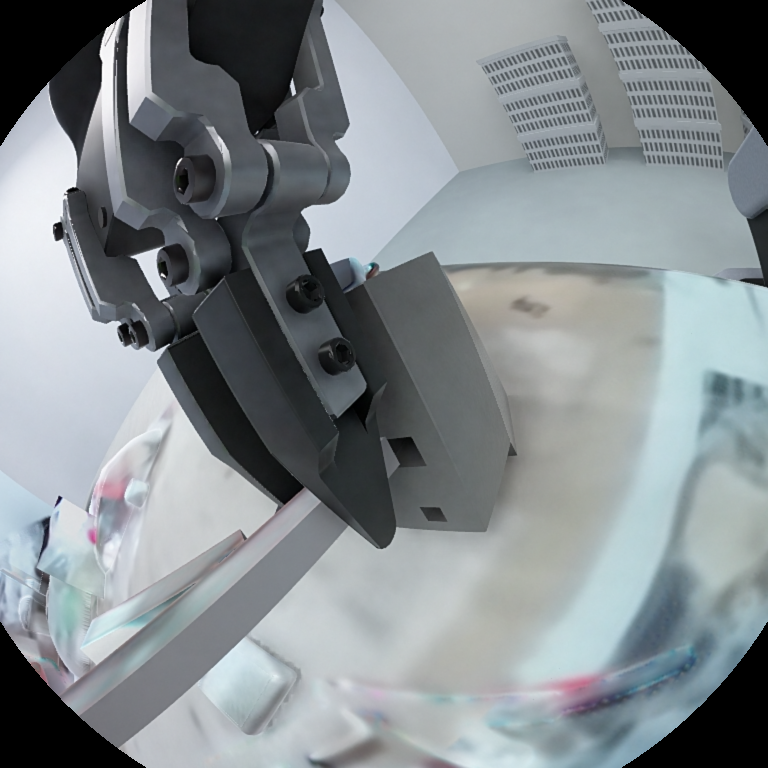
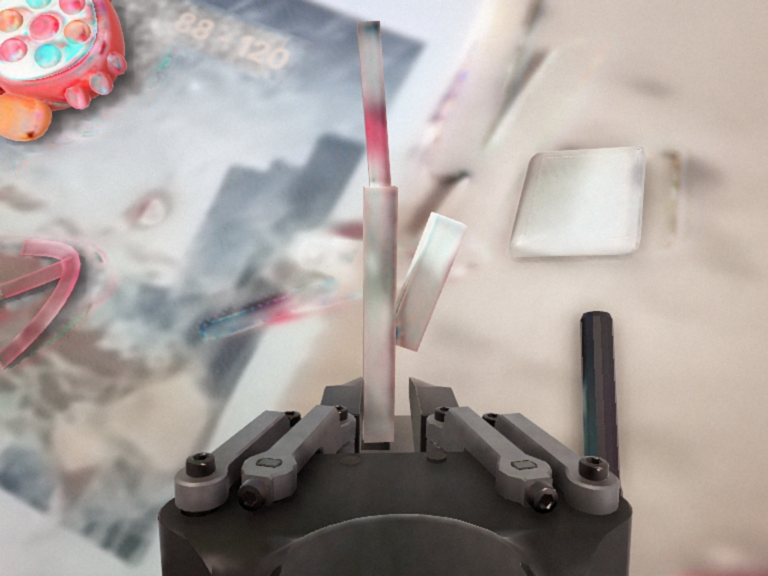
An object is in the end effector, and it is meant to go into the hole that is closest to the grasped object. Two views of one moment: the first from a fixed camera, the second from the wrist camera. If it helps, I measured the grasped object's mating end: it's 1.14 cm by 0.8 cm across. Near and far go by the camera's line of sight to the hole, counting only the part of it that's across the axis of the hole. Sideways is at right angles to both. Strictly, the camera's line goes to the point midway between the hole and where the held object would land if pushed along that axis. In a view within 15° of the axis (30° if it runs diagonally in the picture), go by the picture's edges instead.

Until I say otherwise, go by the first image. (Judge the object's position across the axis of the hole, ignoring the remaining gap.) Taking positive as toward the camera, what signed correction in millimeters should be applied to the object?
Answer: -1 mm
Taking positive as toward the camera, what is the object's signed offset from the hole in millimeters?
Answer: +1 mm
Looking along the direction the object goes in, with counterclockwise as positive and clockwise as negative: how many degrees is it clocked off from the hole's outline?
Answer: 4°
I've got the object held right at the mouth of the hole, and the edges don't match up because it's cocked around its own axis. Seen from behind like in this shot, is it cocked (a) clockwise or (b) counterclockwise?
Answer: b
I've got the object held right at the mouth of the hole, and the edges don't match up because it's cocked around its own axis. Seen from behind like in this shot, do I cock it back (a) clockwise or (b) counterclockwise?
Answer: a
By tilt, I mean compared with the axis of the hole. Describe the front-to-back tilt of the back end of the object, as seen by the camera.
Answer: Leaning toward the camera
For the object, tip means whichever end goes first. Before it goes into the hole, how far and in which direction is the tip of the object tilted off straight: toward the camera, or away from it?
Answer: 6° away from the camera
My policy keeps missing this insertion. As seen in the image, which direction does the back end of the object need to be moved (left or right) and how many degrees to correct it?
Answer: Right, 5 degrees
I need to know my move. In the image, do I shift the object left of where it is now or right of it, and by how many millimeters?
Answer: Right of it, 5 mm
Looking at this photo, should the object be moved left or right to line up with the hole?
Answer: It should be moved right.
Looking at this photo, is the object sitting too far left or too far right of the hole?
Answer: It's sitting too far left.
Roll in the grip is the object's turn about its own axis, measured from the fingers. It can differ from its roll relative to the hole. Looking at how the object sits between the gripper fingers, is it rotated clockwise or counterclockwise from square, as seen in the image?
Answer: Counterclockwise
